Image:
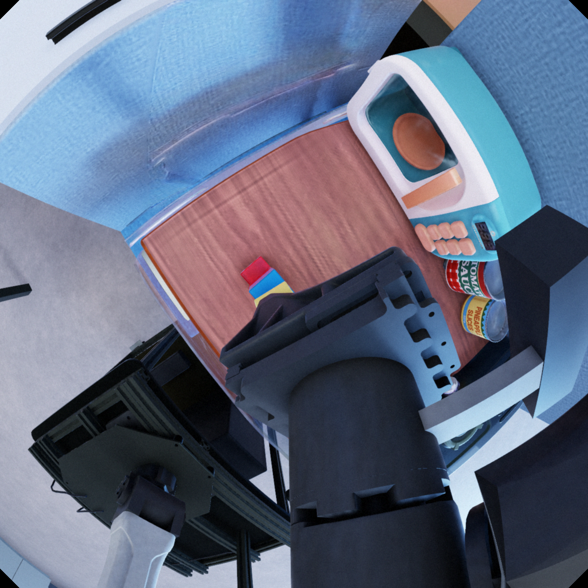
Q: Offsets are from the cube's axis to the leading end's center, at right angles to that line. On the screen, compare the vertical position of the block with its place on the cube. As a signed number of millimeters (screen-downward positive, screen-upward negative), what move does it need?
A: -7.8 mm
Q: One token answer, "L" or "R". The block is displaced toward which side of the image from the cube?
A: R
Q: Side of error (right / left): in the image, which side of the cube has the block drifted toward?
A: Right
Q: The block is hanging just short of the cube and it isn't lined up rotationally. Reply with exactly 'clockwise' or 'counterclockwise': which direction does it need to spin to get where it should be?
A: counterclockwise
